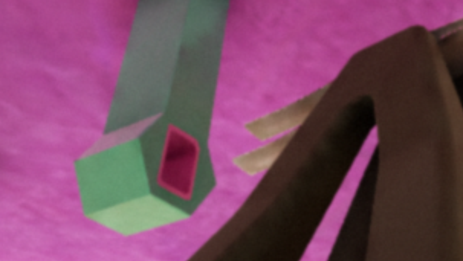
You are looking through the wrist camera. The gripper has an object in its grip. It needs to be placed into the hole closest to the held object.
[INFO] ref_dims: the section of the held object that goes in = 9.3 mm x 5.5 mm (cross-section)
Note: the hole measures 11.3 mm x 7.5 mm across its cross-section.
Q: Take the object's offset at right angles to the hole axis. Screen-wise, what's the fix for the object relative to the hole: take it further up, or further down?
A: Take it further up on the screen.
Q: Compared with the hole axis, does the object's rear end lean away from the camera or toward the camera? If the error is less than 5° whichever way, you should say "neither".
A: neither
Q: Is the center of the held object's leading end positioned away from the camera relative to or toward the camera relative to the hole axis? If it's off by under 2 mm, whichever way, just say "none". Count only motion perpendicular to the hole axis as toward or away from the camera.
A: toward
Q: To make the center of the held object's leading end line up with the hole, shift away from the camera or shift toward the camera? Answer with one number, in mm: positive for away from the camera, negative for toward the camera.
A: +3.1
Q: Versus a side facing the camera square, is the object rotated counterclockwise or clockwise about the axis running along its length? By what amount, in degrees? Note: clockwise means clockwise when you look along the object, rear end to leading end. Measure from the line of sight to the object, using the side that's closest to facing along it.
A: counterclockwise, 36°
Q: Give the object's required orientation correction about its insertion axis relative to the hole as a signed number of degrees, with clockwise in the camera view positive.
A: -11°
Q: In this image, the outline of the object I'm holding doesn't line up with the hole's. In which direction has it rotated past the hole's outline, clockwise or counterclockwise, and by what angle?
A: Clockwise, 11°.
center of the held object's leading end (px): (246, 150)
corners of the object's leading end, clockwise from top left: (242, 124), (260, 139), (250, 177), (230, 161)
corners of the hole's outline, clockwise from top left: (170, 128), (197, 145), (188, 196), (160, 180)
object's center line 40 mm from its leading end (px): (423, 63)
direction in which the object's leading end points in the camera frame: [-0.76, 0.39, 0.52]
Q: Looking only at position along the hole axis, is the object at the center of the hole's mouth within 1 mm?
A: no
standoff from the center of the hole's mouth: 19.1 mm
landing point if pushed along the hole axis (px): (171, 175)
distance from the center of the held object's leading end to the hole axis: 3.7 mm
